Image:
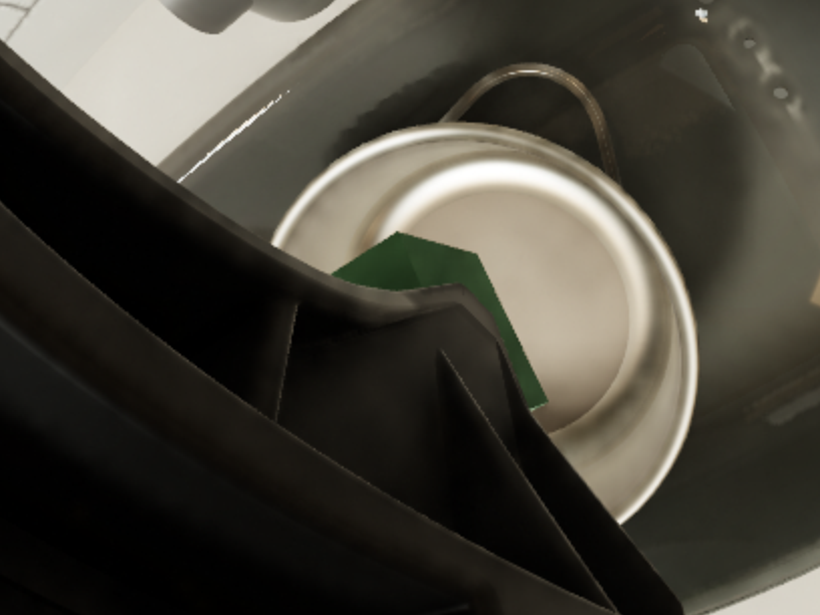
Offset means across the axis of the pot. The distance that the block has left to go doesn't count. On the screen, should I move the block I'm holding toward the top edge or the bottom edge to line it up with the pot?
bottom
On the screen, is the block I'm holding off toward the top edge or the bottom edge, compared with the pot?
top
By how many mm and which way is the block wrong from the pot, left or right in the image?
6.1 mm right
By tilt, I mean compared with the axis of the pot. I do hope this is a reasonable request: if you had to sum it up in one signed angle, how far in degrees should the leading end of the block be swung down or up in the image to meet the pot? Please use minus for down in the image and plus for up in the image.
+13°
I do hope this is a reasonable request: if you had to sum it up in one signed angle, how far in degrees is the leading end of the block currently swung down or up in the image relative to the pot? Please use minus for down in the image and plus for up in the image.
-13°
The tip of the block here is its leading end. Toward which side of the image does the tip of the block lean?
Right
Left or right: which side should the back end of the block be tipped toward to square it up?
Right
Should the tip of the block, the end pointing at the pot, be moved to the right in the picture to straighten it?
No
